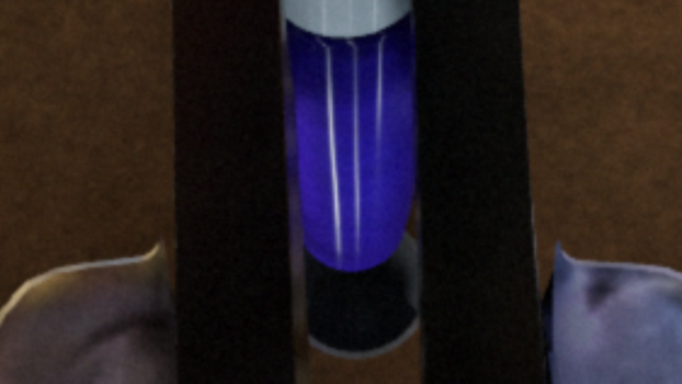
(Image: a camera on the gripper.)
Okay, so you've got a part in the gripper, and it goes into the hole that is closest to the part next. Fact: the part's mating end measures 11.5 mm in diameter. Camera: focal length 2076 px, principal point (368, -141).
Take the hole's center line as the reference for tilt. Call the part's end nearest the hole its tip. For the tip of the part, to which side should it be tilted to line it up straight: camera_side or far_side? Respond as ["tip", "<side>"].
["tip", "far_side"]
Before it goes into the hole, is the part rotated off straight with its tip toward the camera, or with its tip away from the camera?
It's rotated with its tip toward the camera.
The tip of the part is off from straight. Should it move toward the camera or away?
away
